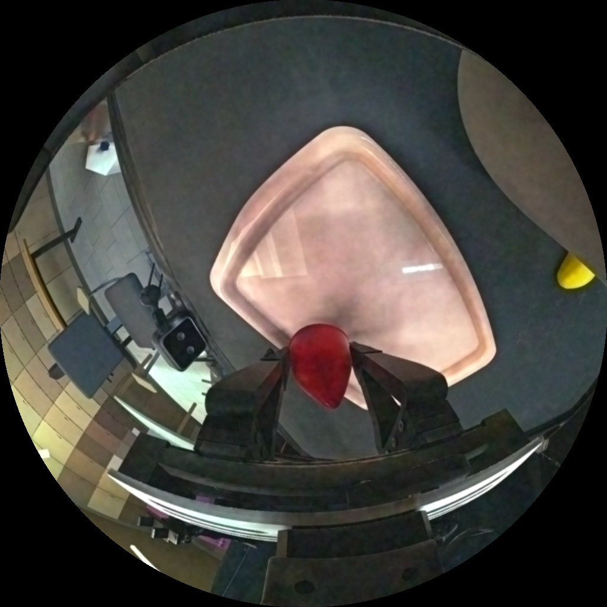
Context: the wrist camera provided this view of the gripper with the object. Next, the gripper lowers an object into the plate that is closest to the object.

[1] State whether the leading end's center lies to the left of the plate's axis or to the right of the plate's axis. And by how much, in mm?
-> 33.6 mm left
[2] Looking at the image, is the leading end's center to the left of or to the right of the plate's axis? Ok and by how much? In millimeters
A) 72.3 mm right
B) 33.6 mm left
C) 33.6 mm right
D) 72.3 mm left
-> B
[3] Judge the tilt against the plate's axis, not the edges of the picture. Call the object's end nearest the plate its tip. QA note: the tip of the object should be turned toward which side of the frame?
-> Right
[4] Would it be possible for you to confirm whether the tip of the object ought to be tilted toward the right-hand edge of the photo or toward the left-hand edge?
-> It ought to be tilted toward the right-hand edge.
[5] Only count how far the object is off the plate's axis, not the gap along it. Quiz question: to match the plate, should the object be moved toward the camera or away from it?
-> Toward it
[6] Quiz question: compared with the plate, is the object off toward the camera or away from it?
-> Away from it
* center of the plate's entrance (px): (370, 328)
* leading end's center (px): (320, 345)
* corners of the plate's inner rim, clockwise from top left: (346, 129), (492, 357), (368, 411), (210, 287)
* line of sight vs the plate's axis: 41°
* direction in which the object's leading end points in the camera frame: [-0.02, -0.55, 0.83]
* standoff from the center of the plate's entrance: 11.8 mm
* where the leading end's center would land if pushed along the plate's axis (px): (322, 334)
